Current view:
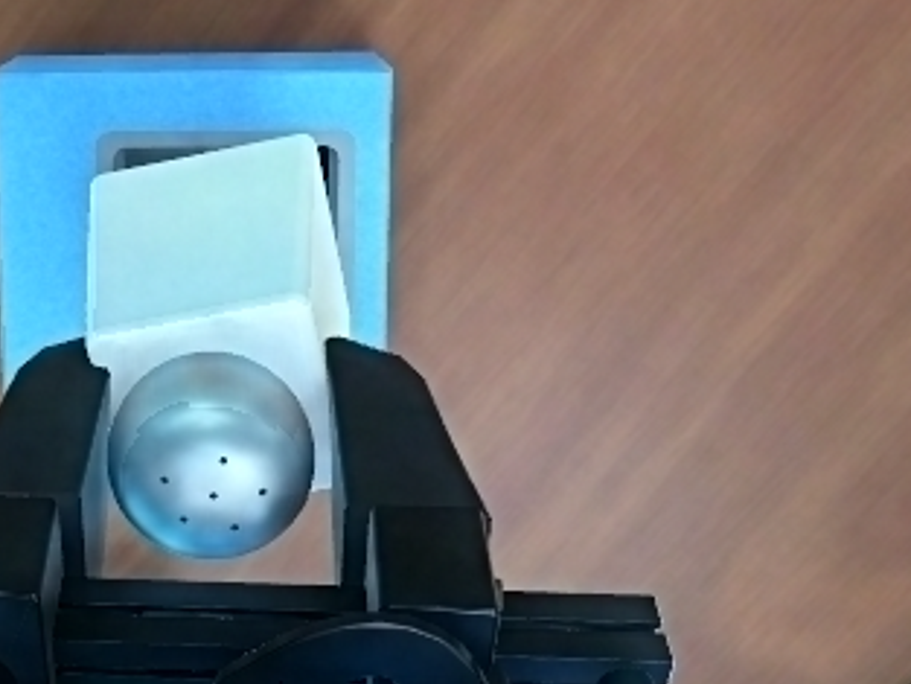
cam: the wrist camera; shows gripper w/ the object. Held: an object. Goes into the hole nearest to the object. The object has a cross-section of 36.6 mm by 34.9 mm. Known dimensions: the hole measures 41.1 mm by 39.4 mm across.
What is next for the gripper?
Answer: Tilt the object's back end 10 degrees up in the image, pivoting on its leading end. Turn it 12 degrees clockwise, as seen from its back end. Move the object 6.8 mm down in the image. Then push it straight in.
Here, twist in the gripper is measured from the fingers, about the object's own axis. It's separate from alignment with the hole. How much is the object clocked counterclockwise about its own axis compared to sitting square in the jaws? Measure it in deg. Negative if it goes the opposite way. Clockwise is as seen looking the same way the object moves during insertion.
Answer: 12
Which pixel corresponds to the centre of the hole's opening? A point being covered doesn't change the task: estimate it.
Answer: [225, 252]
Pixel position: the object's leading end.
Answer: [222, 250]
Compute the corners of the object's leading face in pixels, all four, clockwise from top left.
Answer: [88, 174], [313, 128], [351, 324], [138, 363]
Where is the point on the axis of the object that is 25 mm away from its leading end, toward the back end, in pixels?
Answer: [221, 315]
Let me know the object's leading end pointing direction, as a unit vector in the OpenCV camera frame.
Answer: [0.06, -0.41, 0.91]
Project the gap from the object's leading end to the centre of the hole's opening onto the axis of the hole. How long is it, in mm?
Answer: Unclear when looking along the axis: about 7 to 35 mm. A side view would help.
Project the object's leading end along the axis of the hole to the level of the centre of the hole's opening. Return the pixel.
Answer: [223, 216]
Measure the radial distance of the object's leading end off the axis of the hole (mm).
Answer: 6.8
